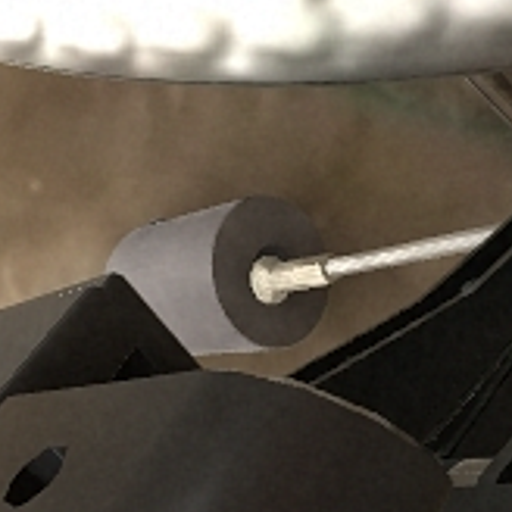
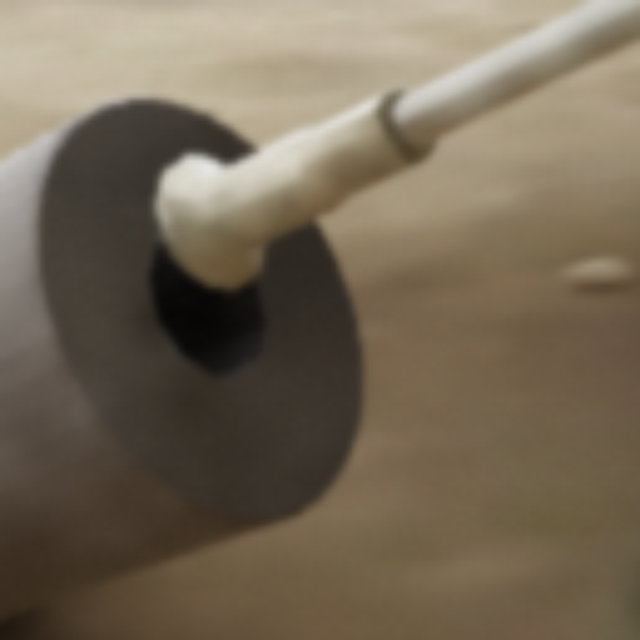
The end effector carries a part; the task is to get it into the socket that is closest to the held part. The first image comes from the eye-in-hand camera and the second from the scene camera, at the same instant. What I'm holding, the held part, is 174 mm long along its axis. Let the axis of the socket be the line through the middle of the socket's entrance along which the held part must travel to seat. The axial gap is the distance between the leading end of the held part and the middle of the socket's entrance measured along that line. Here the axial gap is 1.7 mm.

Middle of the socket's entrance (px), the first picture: (274, 271)
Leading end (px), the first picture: (264, 281)
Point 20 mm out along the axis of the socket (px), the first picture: (346, 258)
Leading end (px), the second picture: (190, 232)
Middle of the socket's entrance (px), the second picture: (208, 301)
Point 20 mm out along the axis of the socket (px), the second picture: (444, 190)
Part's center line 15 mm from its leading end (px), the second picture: (365, 146)
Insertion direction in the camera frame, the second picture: [-0.57, 0.36, 0.74]
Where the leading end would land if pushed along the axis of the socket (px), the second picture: (172, 242)
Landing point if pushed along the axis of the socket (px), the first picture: (258, 282)
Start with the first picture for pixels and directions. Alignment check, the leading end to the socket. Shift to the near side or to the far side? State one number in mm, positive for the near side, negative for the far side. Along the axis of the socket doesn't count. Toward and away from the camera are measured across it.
-4.4
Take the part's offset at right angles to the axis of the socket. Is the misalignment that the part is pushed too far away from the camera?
No
